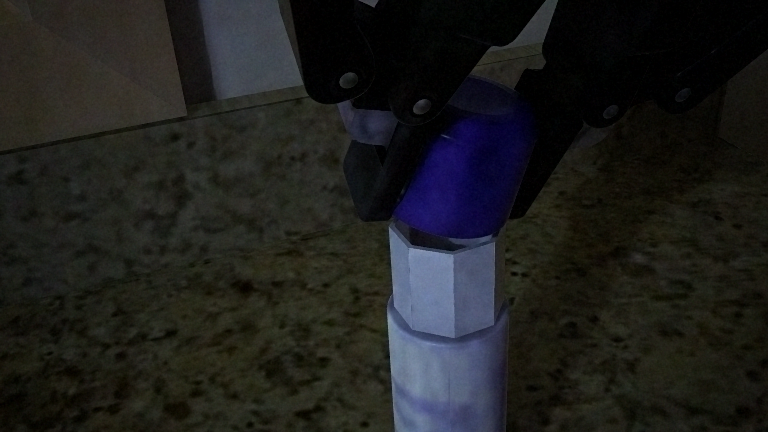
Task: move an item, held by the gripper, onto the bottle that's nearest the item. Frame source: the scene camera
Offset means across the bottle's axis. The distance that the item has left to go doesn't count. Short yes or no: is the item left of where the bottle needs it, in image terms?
Yes
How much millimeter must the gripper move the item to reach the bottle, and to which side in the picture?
1.5 mm to the right
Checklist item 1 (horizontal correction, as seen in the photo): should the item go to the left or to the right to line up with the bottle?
Right
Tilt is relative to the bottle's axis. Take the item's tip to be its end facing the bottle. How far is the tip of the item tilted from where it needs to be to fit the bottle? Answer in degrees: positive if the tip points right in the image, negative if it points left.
-14°
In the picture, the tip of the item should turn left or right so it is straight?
right
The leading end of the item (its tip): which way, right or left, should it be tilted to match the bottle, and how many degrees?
Right, 14°
